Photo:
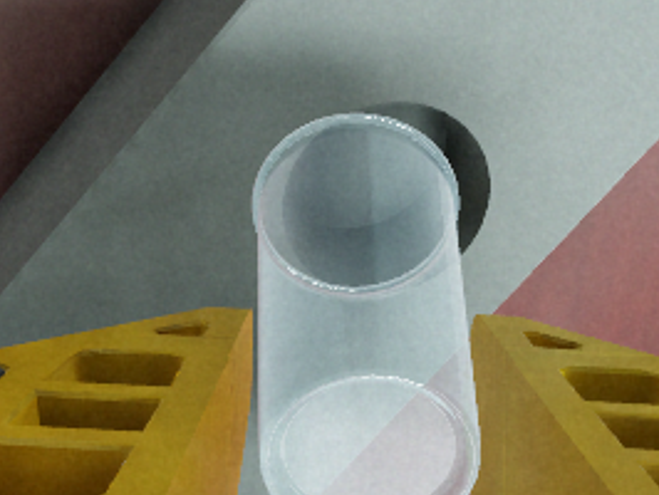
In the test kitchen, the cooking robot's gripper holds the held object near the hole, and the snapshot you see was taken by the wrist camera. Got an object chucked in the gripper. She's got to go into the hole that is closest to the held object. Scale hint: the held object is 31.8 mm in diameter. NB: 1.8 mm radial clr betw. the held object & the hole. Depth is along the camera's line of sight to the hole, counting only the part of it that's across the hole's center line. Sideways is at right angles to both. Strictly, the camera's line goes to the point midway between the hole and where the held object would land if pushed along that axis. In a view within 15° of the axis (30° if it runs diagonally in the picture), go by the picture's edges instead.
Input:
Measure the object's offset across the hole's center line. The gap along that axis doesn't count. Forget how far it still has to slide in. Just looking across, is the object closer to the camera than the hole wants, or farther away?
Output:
closer
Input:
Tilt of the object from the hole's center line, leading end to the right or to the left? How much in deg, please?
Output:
right, 11 deg
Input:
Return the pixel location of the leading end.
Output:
(355, 205)
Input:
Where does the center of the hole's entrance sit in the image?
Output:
(388, 201)
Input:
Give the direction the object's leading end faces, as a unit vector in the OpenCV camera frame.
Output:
[0.01, -0.41, 0.91]
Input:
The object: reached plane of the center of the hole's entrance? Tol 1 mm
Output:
no
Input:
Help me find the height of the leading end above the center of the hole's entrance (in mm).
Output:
9 mm
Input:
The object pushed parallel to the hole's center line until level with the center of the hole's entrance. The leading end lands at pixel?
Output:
(342, 180)
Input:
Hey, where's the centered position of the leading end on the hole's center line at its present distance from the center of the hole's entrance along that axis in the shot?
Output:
(402, 227)
